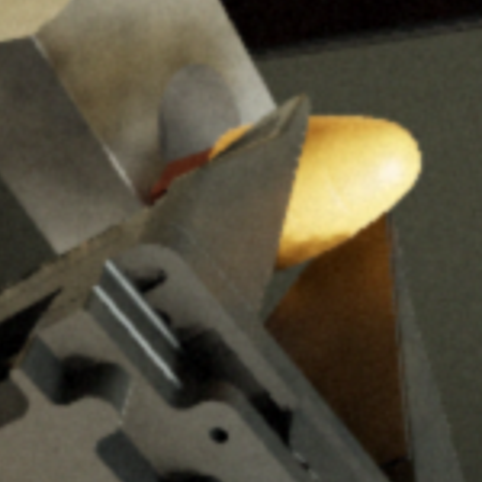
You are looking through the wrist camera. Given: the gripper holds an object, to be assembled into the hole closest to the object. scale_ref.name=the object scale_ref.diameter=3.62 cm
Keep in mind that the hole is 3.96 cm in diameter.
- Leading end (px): (191, 217)
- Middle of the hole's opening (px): (202, 128)
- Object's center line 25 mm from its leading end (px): (260, 196)
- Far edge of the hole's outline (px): (241, 129)
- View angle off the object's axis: 46°
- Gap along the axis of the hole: 10.3 mm
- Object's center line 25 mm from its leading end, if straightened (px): (267, 219)
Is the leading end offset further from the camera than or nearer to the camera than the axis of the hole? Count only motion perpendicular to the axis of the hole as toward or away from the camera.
Nearer
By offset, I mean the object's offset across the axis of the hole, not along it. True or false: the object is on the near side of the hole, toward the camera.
True
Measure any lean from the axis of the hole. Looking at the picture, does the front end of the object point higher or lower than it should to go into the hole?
lower
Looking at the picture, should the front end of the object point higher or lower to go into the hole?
higher
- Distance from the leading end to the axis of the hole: 31.2 mm
